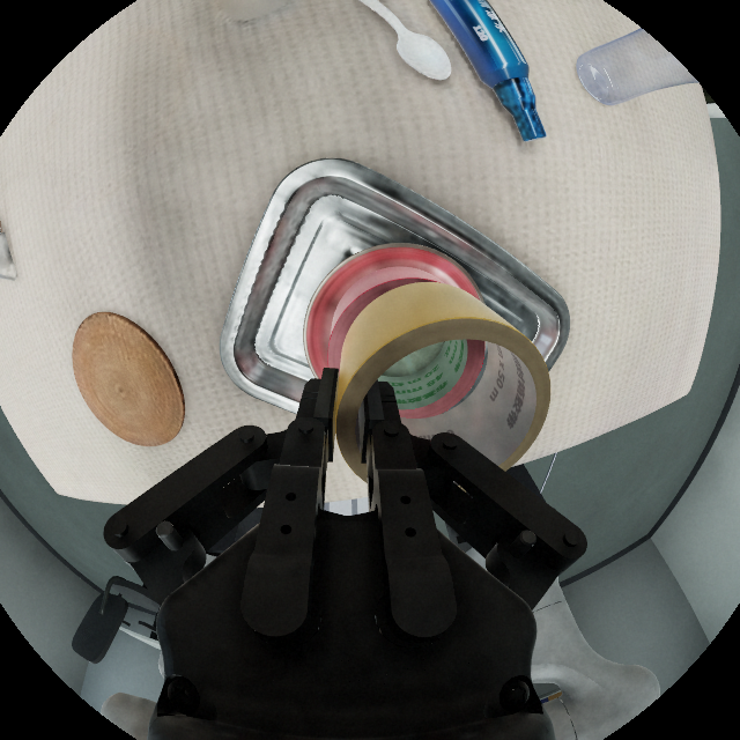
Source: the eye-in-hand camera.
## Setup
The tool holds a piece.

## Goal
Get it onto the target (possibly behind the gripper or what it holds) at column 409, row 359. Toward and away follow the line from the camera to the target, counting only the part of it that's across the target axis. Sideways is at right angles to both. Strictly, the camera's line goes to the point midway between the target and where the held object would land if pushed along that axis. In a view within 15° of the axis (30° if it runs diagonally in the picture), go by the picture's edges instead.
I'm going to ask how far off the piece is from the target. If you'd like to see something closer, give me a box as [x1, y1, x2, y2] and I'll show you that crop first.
[240, 160, 540, 460]
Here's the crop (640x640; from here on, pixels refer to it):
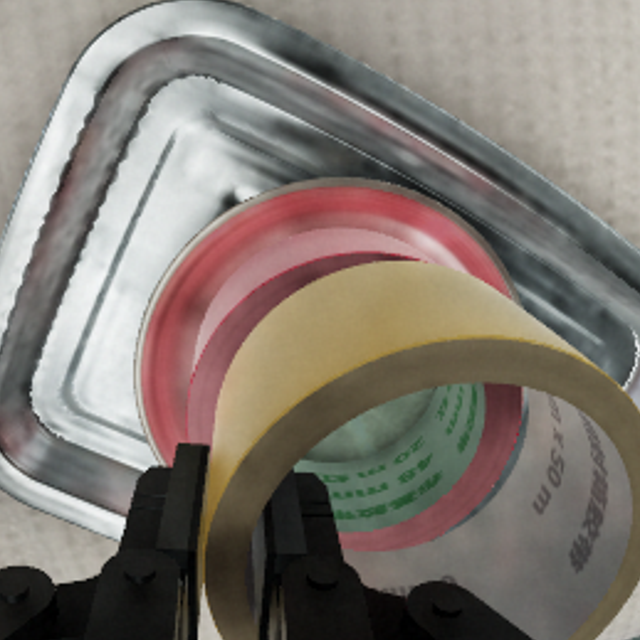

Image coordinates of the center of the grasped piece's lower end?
[392, 434]

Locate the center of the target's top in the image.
[362, 425]

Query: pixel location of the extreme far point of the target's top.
[419, 548]

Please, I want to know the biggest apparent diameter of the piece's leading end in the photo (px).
346 px

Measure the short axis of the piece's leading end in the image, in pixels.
303 px

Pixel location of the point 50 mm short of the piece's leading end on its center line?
[442, 551]

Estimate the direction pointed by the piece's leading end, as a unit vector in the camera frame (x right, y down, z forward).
[-0.04, -0.47, 0.88]

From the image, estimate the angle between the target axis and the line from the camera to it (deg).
28 degrees

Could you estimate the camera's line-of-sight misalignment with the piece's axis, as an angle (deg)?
30 degrees

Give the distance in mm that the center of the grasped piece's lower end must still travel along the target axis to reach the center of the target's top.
20 mm

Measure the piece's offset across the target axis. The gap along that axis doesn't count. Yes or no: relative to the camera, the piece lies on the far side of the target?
No

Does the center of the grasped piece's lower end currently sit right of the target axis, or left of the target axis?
right
